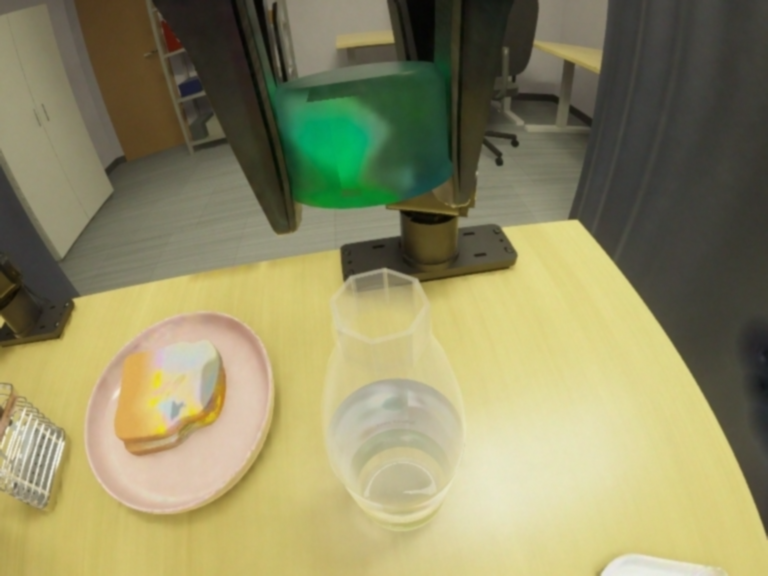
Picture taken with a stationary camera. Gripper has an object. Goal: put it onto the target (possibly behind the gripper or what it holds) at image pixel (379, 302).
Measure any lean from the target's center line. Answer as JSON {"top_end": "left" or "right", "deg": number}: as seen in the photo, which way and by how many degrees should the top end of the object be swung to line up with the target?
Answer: {"top_end": "right", "deg": 2}
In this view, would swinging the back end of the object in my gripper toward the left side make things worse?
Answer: Yes
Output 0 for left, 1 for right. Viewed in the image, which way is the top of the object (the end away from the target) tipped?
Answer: 0
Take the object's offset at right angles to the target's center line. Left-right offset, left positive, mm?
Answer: -1.1 mm
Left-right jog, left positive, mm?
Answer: 1.1 mm
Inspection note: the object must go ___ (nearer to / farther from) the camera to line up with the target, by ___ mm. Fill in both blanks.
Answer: Nearer to, 2.2 mm
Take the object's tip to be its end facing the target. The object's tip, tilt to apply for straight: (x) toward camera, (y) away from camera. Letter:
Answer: y
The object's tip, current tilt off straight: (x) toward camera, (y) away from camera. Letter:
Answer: x
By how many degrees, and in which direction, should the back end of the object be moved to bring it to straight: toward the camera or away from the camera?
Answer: 6°, toward the camera
